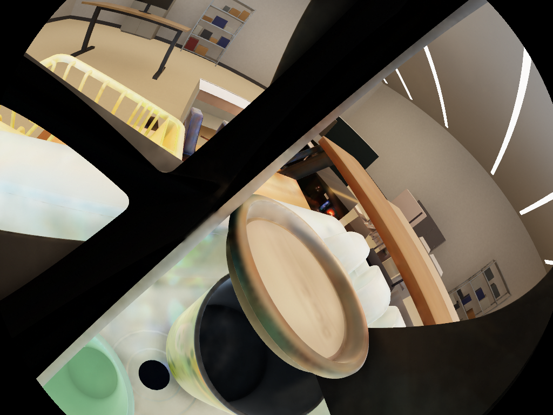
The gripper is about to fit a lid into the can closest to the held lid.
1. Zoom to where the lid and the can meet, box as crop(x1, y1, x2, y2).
crop(60, 75, 400, 415)
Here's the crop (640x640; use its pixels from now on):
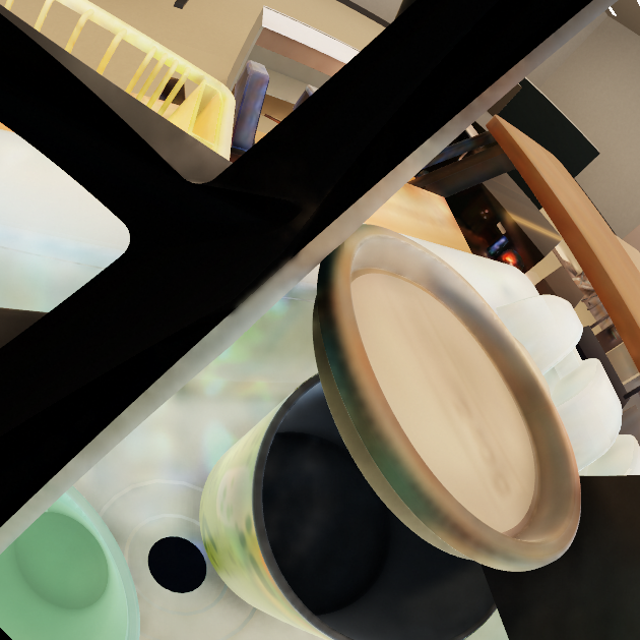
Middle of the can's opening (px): (416, 501)
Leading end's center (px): (447, 395)
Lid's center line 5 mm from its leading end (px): (469, 381)
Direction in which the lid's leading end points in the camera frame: [-0.72, 0.63, 0.31]
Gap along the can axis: 15 mm
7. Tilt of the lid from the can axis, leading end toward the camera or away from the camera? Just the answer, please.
Toward
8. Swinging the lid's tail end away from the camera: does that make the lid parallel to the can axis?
No
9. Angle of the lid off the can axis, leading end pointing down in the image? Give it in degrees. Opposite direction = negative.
4.1
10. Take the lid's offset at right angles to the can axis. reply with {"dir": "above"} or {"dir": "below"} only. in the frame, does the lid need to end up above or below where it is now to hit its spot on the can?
{"dir": "below"}
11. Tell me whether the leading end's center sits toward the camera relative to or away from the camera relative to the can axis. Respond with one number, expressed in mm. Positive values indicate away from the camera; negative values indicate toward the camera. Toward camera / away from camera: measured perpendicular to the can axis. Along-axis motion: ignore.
4
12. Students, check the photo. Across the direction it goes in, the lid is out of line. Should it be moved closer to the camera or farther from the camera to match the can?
Closer
